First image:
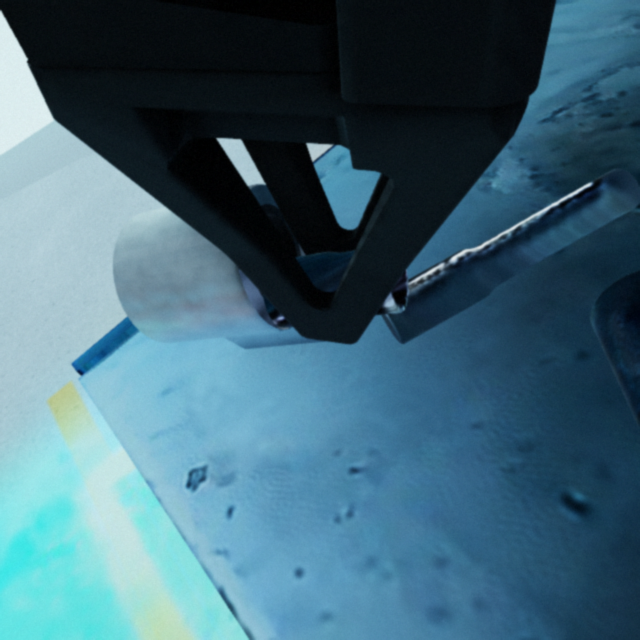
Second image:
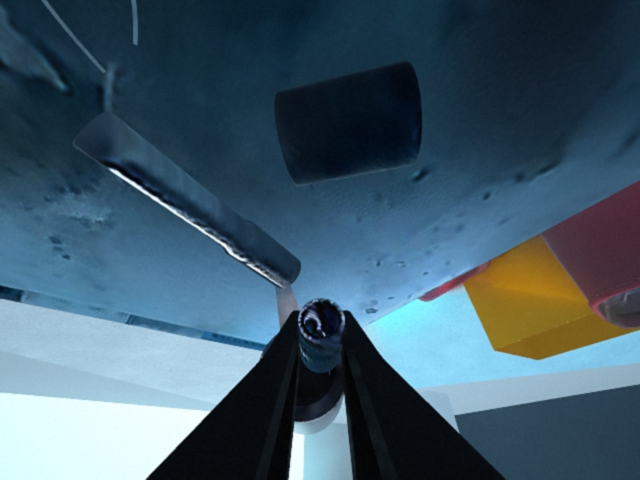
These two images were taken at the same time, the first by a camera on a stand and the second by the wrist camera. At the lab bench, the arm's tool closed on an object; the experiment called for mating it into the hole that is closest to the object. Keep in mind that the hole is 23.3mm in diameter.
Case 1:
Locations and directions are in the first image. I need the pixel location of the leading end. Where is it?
(280, 294)

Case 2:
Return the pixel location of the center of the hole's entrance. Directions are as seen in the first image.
(277, 257)

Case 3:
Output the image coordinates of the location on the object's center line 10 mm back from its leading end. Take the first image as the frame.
(314, 289)

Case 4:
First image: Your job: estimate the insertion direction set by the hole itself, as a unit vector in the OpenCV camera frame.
[-0.89, 0.10, 0.44]

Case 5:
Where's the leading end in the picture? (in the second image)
(320, 351)

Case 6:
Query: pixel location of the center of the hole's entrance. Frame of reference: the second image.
(302, 367)

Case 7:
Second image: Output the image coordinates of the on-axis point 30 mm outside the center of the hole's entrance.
(297, 339)

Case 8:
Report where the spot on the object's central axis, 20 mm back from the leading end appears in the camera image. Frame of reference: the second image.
(321, 332)

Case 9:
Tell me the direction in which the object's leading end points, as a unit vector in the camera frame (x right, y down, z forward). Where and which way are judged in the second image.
[-0.01, 0.68, 0.74]

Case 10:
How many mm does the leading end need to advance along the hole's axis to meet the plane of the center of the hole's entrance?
0.4 mm

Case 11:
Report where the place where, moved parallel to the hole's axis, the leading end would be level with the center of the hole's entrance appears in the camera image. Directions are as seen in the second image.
(320, 351)

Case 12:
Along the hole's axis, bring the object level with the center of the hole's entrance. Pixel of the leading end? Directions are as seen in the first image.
(279, 294)

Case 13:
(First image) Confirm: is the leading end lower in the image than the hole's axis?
Yes

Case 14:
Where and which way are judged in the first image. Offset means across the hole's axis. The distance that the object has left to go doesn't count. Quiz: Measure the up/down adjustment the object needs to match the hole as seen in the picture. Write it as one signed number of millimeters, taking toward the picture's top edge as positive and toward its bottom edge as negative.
+9.8 mm

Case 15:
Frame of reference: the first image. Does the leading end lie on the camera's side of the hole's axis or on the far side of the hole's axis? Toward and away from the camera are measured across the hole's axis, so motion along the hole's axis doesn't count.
Camera's side

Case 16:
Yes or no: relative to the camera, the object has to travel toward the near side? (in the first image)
No
